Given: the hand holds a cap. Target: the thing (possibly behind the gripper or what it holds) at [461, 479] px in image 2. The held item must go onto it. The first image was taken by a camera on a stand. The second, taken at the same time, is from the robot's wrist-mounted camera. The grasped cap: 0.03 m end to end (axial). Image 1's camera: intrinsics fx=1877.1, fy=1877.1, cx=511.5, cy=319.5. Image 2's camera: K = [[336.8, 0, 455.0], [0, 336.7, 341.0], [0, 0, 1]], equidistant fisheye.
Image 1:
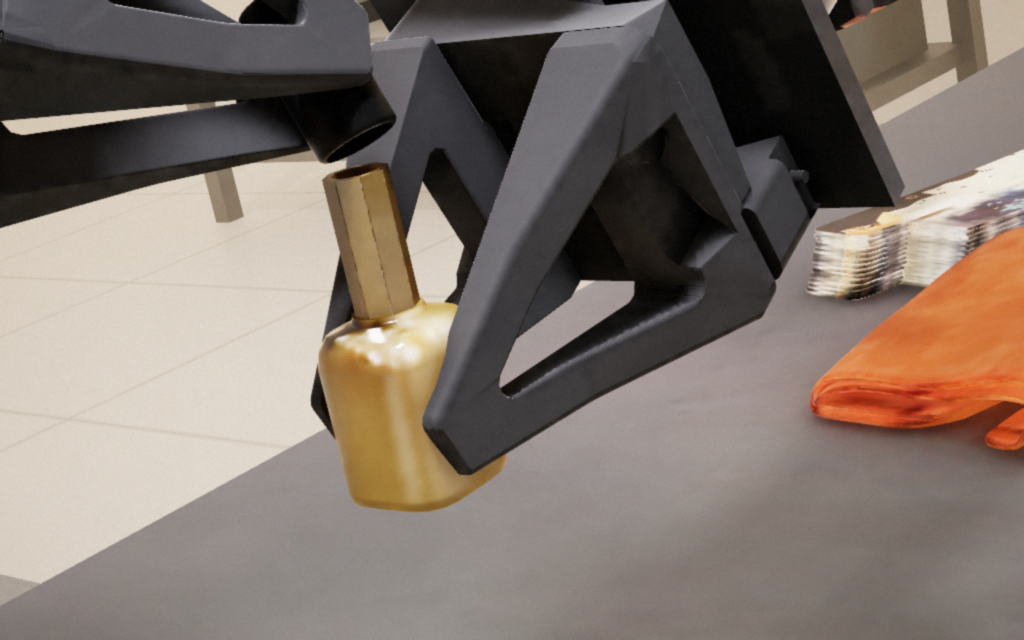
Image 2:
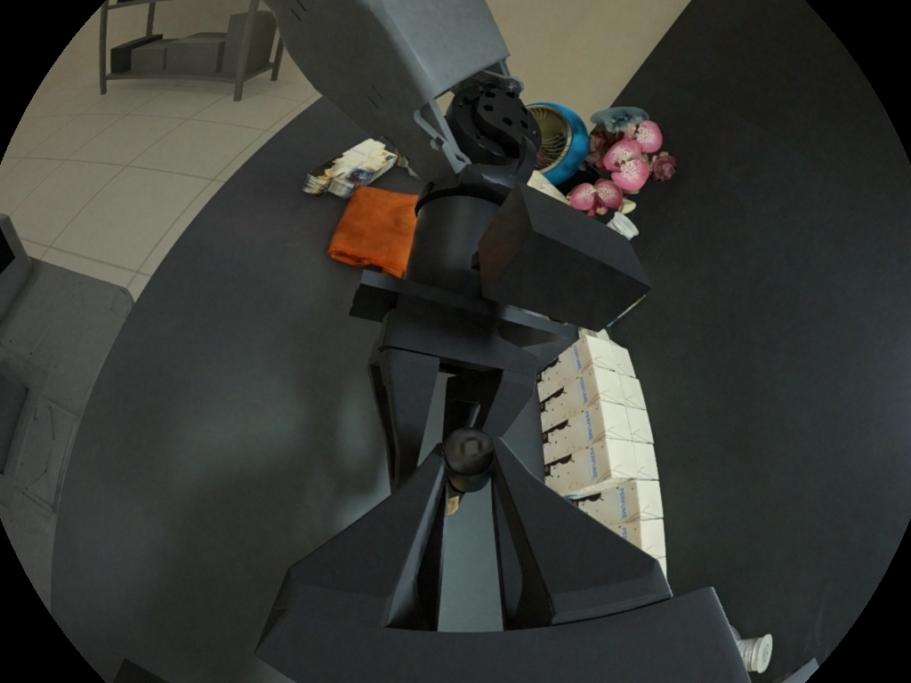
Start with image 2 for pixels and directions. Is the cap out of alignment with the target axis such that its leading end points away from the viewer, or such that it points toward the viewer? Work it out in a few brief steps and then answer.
Leading end at [469, 473]
20 mm back along its center line: [469, 458]
If it were straight, that would be at [496, 460]
The difference has a component of 20.8 px toward the viewer
At about 2.62 px/mm, that's 20.8 / 2.62 = 7.9 mm
Its tail end leans asin(7.9 / 20) = 23° that way, so its leading end points away from the viewer
So: Away
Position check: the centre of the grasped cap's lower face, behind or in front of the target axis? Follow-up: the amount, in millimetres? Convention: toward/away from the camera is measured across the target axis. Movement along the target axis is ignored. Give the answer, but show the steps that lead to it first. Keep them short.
Image 2: leading end at [469, 473], target at [461, 479]
Image 1: leading end at [359, 142], target at [354, 171]
Let g be the gap along the axis, d the offset away from image 2's camera, and s the offset downward in image 2
s ≈ -1.0 mm
In image 2 it looks 3.7 mm out along the axis: 0.46 g + 0.89 d + 0.01 s = 3.7
In image 1 it looks 4.7 mm out along the axis: 0.98 g - 0.07 d - 0.18 s = 4.7
Solving: g = 4.7 mm, d = 1.7 mm
So: Behind, 1.7 mm
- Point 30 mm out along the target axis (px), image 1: [315, 2]
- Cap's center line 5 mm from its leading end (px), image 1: [345, 118]
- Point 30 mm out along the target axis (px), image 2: [502, 461]
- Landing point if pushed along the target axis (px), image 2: [464, 475]
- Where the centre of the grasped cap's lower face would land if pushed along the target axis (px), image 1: [365, 168]
